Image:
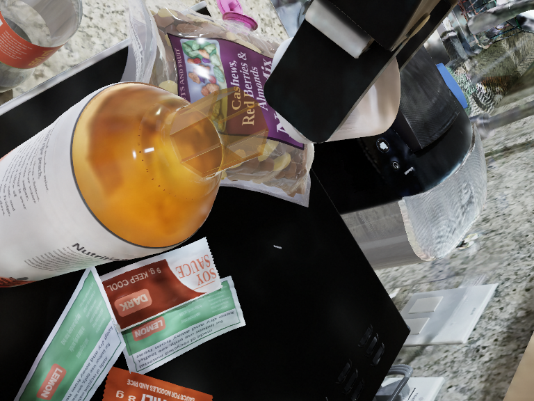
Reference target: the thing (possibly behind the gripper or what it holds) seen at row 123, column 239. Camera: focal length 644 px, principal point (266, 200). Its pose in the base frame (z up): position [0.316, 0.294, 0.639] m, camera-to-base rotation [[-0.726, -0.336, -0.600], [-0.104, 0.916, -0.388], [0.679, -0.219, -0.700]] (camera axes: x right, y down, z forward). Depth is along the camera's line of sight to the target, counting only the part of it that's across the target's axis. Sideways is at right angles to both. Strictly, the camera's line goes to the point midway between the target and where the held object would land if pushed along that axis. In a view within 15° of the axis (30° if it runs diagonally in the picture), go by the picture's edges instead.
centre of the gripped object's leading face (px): (302, 91)
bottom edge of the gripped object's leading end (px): (315, 142)
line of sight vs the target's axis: 46 degrees
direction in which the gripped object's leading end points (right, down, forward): [-0.78, 0.06, 0.62]
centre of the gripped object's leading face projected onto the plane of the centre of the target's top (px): (237, 121)
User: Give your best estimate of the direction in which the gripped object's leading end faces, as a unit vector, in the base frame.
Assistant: [0.18, -0.11, -0.98]
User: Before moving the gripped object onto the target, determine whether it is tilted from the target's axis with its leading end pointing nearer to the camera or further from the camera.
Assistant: nearer
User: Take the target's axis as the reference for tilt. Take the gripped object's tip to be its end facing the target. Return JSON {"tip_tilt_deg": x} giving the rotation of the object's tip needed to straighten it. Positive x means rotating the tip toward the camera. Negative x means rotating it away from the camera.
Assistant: {"tip_tilt_deg": -3}
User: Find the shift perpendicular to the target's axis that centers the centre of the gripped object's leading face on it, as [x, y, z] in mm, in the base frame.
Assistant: [-0.9, 0.3, 0.0]
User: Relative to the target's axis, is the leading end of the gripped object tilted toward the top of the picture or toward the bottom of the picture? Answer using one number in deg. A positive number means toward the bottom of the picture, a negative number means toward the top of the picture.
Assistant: -12
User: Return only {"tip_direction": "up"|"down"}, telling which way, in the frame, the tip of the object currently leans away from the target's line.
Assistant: {"tip_direction": "up"}
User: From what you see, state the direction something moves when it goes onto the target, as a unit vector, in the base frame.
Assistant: [0.00, 0.00, -1.00]
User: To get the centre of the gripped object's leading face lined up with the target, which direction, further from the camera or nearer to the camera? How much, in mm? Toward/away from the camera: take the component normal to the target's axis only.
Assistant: 0.5 mm further
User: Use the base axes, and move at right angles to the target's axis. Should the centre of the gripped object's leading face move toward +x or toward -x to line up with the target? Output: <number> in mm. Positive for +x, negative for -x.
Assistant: -0.9
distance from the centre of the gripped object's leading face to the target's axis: 0.9 mm
